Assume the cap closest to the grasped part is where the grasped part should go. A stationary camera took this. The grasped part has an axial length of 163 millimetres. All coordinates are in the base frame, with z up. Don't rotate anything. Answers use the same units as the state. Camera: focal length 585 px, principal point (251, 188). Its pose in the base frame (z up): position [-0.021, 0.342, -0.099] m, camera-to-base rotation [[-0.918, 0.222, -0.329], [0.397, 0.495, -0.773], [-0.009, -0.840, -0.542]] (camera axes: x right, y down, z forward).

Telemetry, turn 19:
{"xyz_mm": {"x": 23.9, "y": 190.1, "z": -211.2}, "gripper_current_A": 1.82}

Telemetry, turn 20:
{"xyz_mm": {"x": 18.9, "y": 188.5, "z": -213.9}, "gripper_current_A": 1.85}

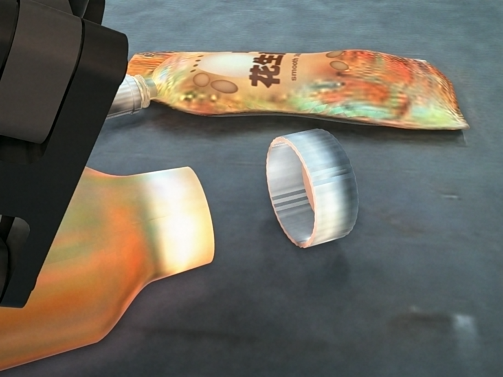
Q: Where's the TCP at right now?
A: {"x": 18.9, "y": 188.5, "z": -213.9}
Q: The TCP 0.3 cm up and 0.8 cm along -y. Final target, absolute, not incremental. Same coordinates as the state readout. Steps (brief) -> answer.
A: Now at {"x": 18.9, "y": 188.5, "z": -213.9}
Move by {"x": 0.0, "y": -8.0, "z": 3.0}
x: 18.9 + 0.0 = 18.9
y: 188.5 - 8.0 = 180.5
z: -213.9 + 3.0 = -210.9
Answer: {"x": 18.9, "y": 180.5, "z": -210.9}
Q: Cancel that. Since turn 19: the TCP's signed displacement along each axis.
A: {"x": -5.0, "y": -1.6, "z": -2.7}
